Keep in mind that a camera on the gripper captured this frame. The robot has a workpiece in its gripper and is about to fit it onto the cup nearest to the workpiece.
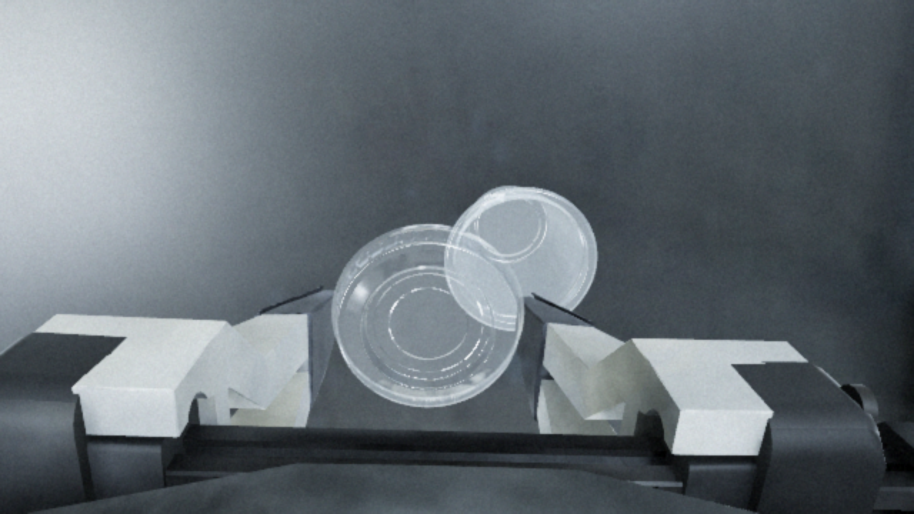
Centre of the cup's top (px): x=521, y=263
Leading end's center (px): x=428, y=315
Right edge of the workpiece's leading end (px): x=524, y=300
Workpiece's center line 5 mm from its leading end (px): x=428, y=325
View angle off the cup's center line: 23 degrees
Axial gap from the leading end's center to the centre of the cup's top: 26.4 mm
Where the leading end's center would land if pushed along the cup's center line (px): x=429, y=275
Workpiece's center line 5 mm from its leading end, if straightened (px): x=428, y=325
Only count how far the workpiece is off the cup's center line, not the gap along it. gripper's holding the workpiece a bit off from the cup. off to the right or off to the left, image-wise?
to the left
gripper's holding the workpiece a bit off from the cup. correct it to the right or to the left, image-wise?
to the right
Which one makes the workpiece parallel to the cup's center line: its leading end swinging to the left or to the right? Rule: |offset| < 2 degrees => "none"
none
